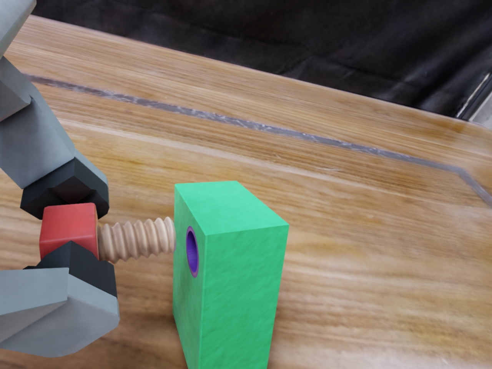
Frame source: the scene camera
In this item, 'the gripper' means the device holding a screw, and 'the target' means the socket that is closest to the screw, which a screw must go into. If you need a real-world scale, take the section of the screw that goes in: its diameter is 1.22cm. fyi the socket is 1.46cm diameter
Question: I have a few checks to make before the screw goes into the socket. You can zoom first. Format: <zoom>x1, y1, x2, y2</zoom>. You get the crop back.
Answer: <zoom>0, 90, 240, 330</zoom>
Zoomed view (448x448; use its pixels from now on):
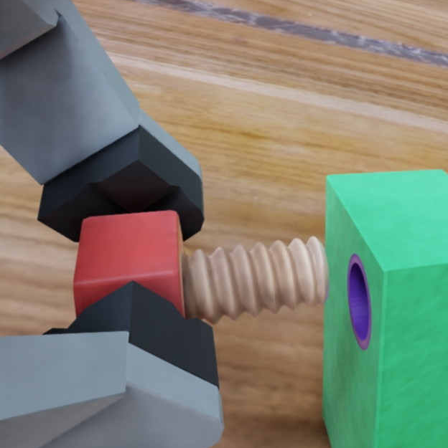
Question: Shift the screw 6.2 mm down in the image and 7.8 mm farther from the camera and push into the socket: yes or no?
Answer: Yes. It's already straight, so go ahead.
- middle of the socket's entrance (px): [358, 301]
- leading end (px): [322, 270]
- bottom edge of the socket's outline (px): [362, 340]
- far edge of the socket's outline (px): [350, 301]
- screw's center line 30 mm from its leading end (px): [119, 299]
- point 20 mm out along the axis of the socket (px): [245, 318]
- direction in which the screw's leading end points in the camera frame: [0.90, -0.07, 0.44]
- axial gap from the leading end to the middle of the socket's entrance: 7.4 mm
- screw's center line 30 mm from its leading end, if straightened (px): [119, 295]
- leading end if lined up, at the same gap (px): [318, 307]
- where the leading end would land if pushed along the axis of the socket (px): [365, 265]
